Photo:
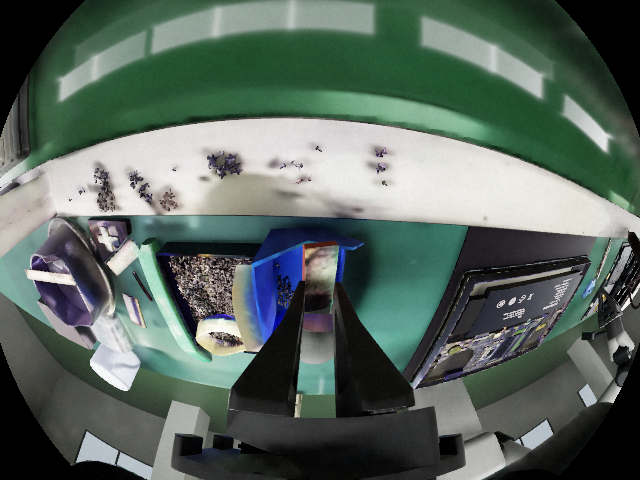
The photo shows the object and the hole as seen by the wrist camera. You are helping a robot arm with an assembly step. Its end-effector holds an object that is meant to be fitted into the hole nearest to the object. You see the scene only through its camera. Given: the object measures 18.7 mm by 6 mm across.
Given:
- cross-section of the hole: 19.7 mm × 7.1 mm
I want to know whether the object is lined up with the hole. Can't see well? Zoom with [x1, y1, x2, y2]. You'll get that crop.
[260, 210, 380, 330]
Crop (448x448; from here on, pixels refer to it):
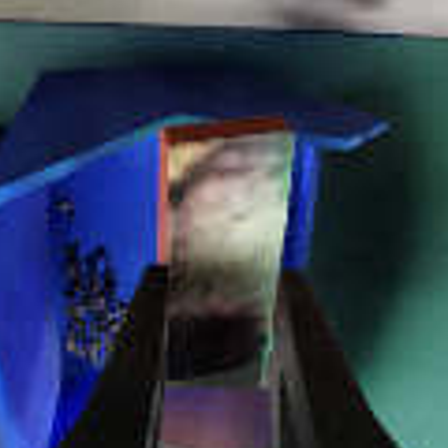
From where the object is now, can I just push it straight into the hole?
No. Twist the object 15 deg clockwise, as seen from its tail end. Then slide it straight in.
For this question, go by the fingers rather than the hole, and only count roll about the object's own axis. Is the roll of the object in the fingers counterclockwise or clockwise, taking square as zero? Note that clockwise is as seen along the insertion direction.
counterclockwise
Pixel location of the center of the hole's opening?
(212, 373)
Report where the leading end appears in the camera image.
(212, 363)
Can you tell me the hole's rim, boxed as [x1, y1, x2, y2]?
[155, 357, 270, 388]
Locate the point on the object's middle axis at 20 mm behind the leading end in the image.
(218, 276)
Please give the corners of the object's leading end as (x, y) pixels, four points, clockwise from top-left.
(156, 360), (258, 342), (269, 365), (164, 385)
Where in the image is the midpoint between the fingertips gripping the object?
(222, 286)
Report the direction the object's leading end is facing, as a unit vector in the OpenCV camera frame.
[-0.05, 0.87, 0.49]
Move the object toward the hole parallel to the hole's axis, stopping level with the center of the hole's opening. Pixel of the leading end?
(212, 372)
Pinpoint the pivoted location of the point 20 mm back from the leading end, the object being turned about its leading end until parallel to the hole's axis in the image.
(221, 274)
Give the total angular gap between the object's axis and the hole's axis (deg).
2
